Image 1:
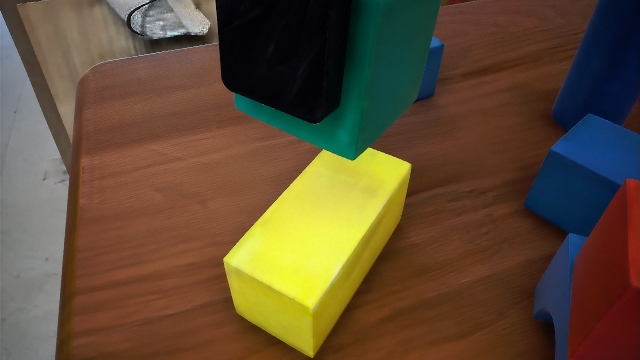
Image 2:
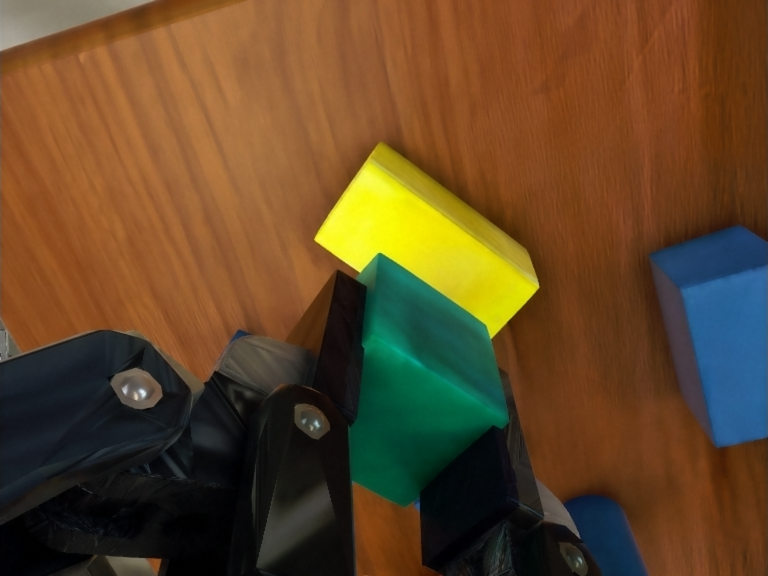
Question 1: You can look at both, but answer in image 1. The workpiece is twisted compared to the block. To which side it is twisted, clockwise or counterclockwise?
Clockwise
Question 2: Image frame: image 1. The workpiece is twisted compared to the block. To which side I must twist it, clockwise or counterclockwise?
Counterclockwise
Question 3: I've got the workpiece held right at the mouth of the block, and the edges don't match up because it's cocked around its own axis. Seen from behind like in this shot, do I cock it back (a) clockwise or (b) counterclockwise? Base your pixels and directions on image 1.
b
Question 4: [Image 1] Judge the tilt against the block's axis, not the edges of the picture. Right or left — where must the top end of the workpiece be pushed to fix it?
It must be pushed to the left.
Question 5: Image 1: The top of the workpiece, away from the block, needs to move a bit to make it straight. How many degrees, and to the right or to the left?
4° to the left
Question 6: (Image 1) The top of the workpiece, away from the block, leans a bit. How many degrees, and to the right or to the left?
4° to the right
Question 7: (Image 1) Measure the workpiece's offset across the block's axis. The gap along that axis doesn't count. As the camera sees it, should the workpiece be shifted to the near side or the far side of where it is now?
the far side
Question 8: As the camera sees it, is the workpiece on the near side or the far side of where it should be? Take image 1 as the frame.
the near side
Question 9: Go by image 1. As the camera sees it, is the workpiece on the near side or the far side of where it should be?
the near side
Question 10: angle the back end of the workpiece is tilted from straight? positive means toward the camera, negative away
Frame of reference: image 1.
-4°
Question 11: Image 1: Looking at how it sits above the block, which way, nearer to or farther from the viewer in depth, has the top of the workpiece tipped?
Away from the viewer
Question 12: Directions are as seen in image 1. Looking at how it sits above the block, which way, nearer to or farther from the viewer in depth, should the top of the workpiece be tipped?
Toward the viewer
